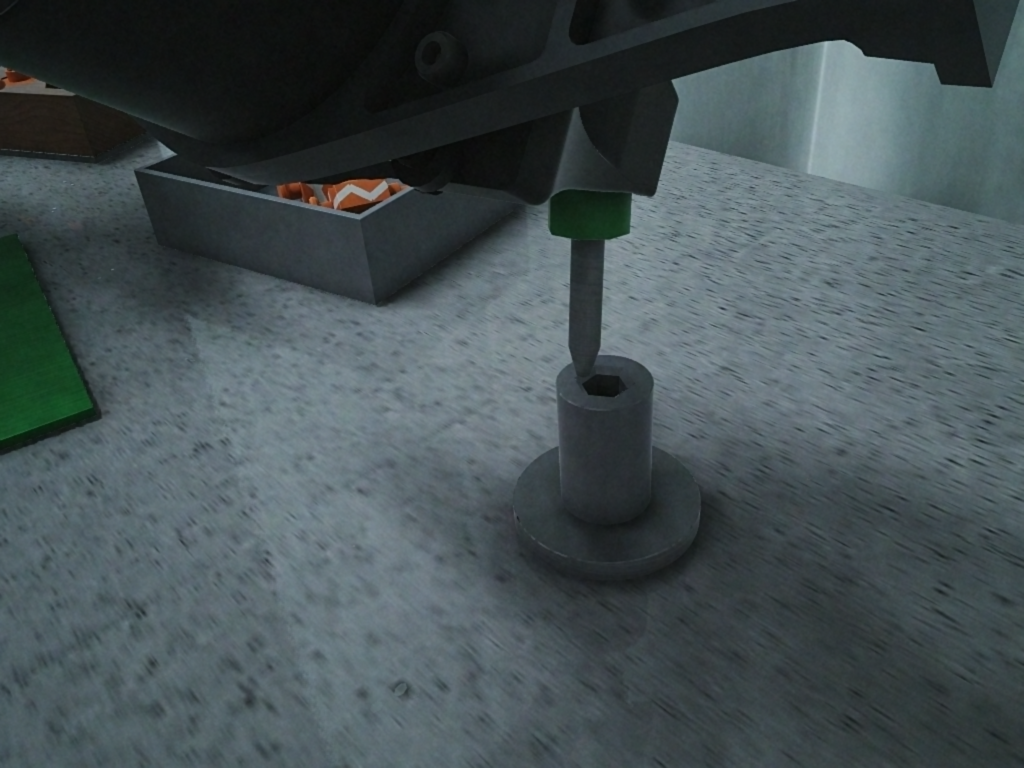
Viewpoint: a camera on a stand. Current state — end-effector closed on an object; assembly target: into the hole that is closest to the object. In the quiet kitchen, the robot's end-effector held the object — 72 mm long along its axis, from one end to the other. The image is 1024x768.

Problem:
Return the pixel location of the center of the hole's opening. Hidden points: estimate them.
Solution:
[604, 380]
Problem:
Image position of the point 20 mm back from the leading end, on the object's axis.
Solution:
[586, 287]
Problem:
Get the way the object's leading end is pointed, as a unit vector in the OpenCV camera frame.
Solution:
[0.00, 0.92, 0.39]
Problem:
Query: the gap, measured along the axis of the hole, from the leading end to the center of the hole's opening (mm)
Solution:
3.5
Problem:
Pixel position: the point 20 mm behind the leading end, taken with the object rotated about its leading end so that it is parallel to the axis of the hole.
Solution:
[581, 295]
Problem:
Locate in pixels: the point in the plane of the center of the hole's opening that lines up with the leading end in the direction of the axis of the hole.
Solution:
[583, 388]
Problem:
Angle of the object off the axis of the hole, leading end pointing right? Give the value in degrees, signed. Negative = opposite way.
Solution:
-3
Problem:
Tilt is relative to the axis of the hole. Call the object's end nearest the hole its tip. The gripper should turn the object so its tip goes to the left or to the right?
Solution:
So the tip goes to the right.
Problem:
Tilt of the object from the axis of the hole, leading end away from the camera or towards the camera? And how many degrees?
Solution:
12° towards
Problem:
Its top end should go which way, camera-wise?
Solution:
Toward the camera.
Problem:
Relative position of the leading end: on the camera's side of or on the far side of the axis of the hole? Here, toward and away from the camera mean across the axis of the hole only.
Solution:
camera's side
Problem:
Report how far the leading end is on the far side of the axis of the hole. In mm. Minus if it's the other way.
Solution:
-2.8
